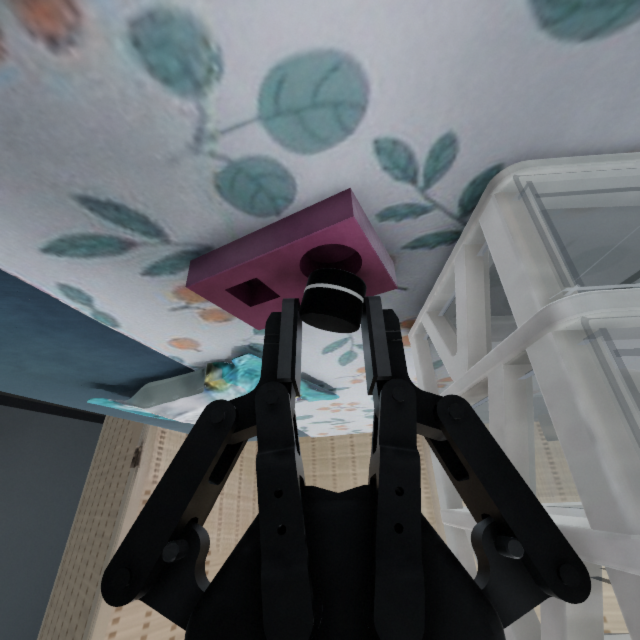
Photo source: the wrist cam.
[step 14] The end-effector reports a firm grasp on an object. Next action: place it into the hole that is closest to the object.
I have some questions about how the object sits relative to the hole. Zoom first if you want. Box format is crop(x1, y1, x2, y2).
crop(280, 220, 400, 340)
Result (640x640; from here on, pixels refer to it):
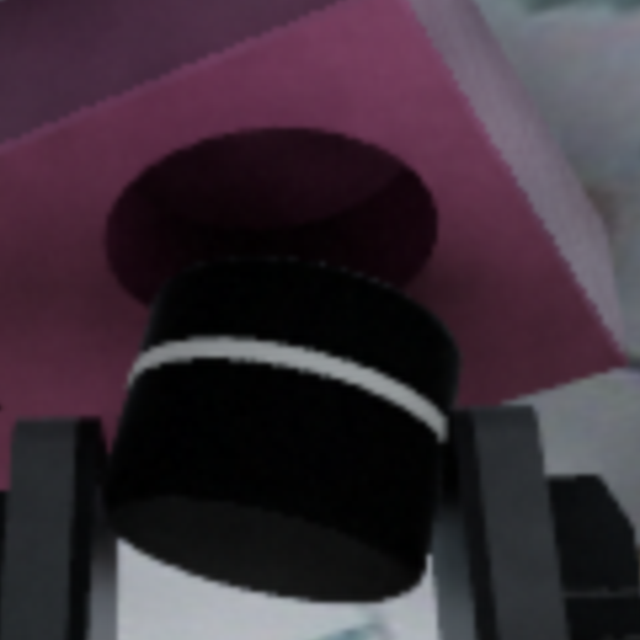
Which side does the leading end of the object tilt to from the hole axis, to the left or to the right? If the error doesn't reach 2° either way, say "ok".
right
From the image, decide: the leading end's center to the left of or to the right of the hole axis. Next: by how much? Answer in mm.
right, 2.9 mm
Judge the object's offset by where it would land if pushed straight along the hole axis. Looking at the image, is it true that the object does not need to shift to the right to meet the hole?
Yes
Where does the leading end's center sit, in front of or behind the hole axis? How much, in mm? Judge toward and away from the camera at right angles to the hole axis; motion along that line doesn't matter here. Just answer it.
behind, 2.2 mm
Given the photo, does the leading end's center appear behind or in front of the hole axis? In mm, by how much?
behind, 2.2 mm
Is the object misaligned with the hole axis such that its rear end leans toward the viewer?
no
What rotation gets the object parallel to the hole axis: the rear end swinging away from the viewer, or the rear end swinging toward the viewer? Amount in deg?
toward, 10°
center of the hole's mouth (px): x=270, y=240
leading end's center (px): x=310, y=323
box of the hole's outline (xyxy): [104, 128, 438, 335]
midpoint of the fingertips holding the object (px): x=276, y=537
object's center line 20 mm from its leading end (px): x=259, y=541
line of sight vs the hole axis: 52°
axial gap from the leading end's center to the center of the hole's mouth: 7.4 mm
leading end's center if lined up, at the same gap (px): x=275, y=311
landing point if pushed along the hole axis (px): x=304, y=253
